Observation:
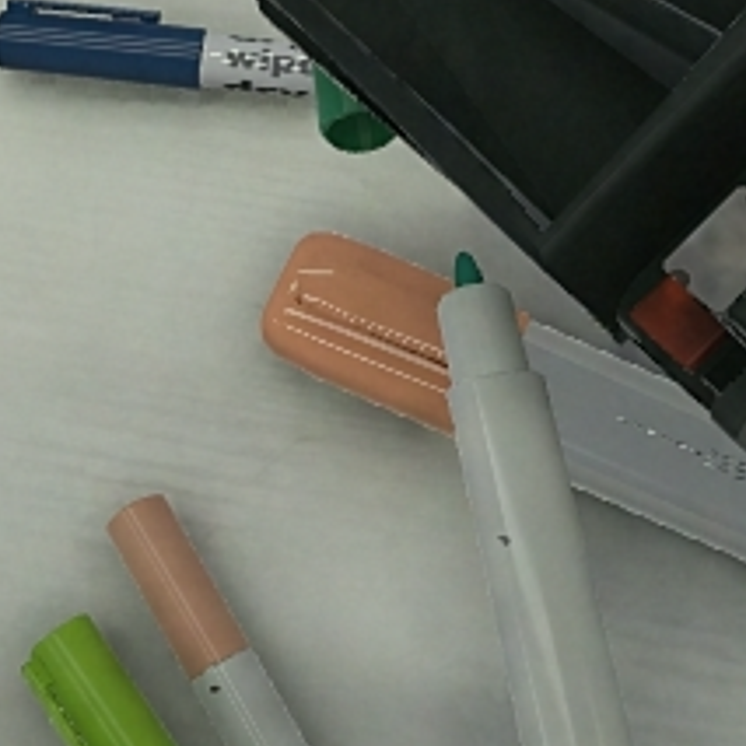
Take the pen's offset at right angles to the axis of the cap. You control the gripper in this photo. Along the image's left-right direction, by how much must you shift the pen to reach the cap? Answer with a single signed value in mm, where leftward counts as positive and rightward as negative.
+10.6 mm
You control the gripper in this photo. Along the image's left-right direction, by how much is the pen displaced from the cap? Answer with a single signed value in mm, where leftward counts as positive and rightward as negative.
-10.6 mm
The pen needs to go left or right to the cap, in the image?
Left
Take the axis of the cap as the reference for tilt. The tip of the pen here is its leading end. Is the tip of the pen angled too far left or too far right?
Too far left
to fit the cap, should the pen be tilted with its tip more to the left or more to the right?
right
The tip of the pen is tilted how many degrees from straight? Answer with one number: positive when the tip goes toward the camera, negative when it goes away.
+2°
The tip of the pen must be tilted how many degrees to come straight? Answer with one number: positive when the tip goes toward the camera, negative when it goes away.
-2°
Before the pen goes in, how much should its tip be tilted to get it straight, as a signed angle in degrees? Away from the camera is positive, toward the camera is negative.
+2°
